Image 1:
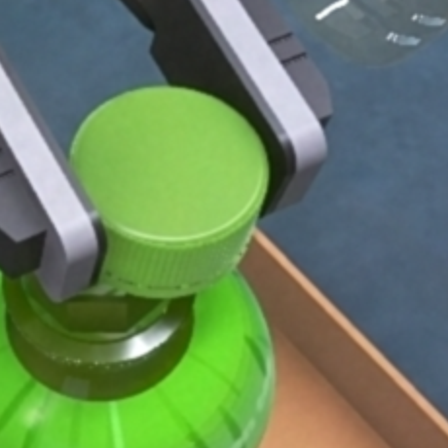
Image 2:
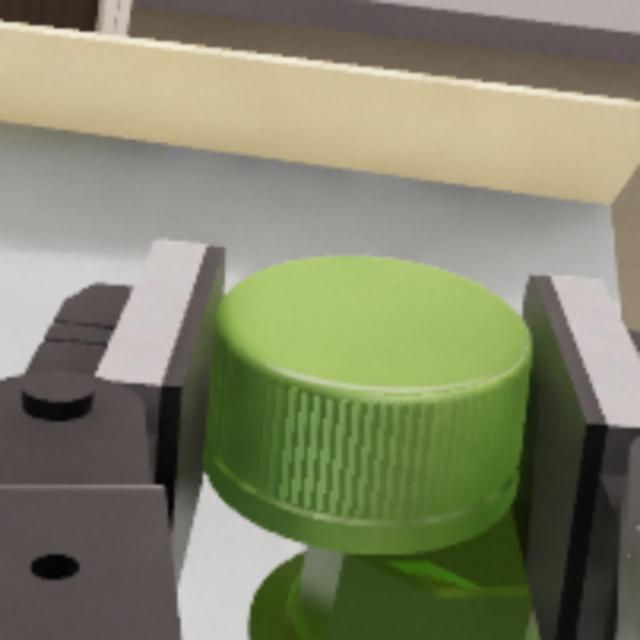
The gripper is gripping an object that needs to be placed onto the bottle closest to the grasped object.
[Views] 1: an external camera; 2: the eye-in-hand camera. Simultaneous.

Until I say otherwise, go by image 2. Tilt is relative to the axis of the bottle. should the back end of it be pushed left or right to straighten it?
right
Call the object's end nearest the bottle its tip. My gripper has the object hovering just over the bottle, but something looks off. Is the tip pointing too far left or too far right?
Too far right.
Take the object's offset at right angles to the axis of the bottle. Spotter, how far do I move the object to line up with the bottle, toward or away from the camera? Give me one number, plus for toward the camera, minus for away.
+1 mm
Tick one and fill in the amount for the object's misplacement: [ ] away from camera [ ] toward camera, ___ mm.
Away from camera, 1 mm
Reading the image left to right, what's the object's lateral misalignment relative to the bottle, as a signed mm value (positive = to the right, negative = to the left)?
-9 mm
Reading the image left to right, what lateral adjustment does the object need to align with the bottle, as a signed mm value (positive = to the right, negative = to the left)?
+9 mm
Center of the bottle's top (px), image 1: (98, 239)
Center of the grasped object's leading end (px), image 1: (154, 216)
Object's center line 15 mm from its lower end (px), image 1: (168, 164)
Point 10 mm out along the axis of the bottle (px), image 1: (98, 209)
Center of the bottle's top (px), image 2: (446, 521)
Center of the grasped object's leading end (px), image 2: (360, 464)
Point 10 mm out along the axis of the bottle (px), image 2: (468, 431)
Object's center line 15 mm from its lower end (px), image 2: (374, 323)
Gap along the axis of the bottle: 3 mm
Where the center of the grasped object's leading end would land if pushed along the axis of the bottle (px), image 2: (353, 493)
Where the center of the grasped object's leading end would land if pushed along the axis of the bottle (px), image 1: (153, 226)
